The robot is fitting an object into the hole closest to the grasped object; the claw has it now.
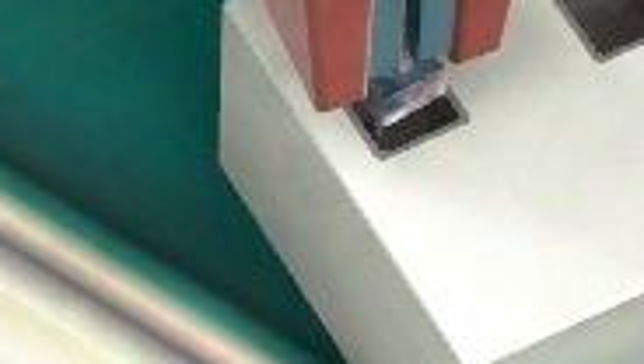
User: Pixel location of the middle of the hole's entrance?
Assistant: (401, 104)

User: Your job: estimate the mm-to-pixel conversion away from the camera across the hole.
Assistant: 10.2

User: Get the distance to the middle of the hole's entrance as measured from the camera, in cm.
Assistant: 56.6 cm

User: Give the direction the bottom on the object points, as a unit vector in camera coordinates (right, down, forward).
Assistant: [0.04, 0.59, 0.81]

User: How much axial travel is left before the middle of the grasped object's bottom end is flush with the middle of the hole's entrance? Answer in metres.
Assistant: 0.003 m

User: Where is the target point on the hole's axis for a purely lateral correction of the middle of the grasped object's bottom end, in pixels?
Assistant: (402, 82)

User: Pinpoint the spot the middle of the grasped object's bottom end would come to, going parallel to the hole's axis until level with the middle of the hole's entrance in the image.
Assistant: (392, 119)

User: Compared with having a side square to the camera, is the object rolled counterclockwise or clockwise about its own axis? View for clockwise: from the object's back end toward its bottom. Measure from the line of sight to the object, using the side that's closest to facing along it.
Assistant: Counterclockwise

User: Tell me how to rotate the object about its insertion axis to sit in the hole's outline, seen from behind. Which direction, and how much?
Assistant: Clockwise, 5.2 degrees

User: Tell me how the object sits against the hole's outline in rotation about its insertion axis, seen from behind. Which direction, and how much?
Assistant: Counterclockwise, 5.2 degrees

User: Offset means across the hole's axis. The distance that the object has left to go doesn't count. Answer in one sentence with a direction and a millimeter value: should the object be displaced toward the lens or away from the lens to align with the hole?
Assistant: It should be displaced 1 mm away from the lens.

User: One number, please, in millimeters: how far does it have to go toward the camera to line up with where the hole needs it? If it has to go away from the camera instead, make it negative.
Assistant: -1 mm

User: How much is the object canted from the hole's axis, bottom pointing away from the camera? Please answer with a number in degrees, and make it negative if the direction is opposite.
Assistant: -2.0

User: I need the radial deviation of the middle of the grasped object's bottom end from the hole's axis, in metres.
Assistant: 0.002
